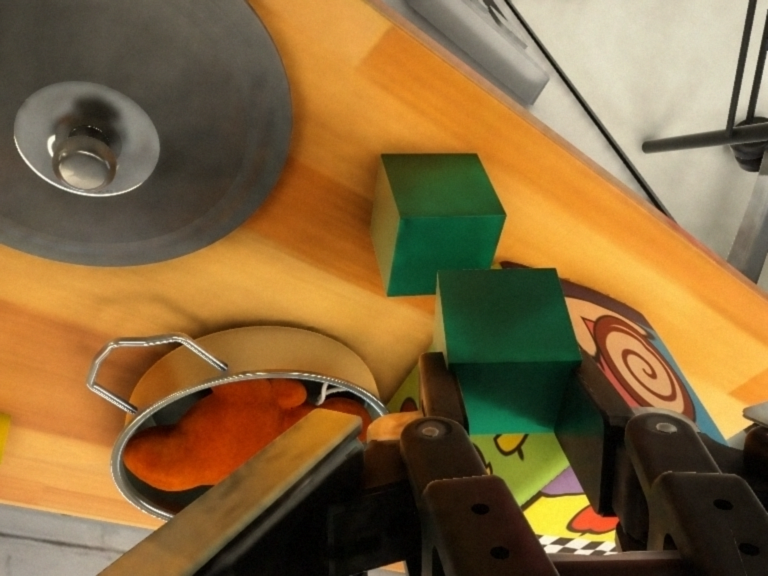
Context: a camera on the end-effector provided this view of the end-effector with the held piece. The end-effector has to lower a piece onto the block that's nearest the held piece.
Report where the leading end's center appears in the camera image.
(491, 307)
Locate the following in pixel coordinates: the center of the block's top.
(445, 257)
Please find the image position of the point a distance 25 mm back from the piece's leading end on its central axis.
(505, 386)
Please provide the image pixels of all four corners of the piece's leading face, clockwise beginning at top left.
(437, 269), (556, 266), (538, 342), (432, 344)
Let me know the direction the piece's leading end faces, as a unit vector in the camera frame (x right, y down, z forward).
[-0.03, -0.72, 0.70]
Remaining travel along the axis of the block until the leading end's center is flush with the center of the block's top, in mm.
18 mm
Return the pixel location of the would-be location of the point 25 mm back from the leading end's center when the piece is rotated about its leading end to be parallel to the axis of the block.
(521, 384)
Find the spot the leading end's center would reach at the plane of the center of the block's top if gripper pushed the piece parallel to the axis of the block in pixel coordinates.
(472, 260)
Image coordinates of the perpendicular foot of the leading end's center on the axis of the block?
(462, 305)
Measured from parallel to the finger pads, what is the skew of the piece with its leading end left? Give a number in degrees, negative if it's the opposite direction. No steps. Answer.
0.5
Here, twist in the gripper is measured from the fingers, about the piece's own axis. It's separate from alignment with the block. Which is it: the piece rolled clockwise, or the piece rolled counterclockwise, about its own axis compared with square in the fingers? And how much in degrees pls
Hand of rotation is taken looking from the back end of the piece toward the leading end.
clockwise, 0.2°
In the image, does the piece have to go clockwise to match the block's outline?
Yes.
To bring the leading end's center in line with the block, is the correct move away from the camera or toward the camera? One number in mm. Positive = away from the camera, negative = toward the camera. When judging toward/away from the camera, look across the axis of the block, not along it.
-5
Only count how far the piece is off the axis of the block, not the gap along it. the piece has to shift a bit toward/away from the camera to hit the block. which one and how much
toward, 5 mm
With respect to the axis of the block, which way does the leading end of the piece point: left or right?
right
